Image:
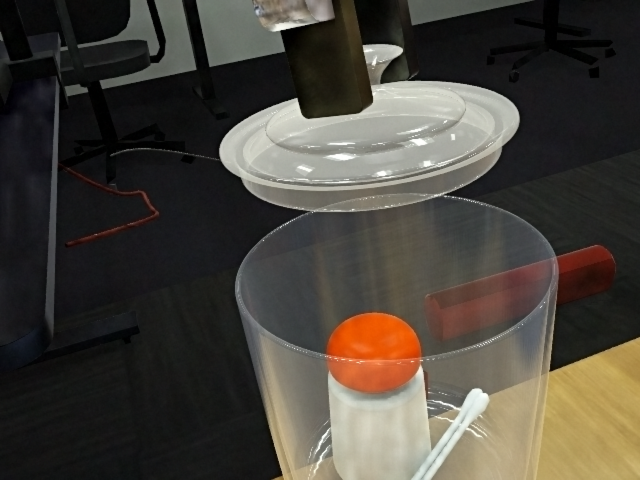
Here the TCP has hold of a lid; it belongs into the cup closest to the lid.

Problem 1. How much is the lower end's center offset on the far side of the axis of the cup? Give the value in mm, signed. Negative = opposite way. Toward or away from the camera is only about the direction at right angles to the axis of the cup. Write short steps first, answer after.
Lower end at (368, 156), cup at (390, 260)
Gap along the axis ≈ 16.8 mm
Pushed straight in, it lands at (372, 202)
Its miss has a component of 59.2 px away from the camera
Scale that way ≈ 1.51 px/mm
Offset = 59.2 / 1.51 = 39.2 mm
Answer: 39.2

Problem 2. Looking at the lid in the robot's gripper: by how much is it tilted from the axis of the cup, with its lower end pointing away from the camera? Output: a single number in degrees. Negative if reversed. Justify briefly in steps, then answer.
If it were straight, the lid would be seen about 69° from end-on
It's seen about 69° from end-on
Its top leans 69 - 69 = 0°
Answer: 0

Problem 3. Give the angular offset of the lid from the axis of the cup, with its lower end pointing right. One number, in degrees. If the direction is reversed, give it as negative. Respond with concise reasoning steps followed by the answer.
Lower end at (368, 156)
10 mm back along its center line: (365, 126)
If it were straight, that would be at (365, 126)
The difference has a component of 0.6 px left
At about 3.16 px/mm, that's 0.6 / 3.16 = 0.2 mm
Its top leans asin(0.2 / 10) = 1° that way, so its lower end points right
Answer: 1
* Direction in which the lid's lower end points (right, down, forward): [0.14, 0.88, 0.46]
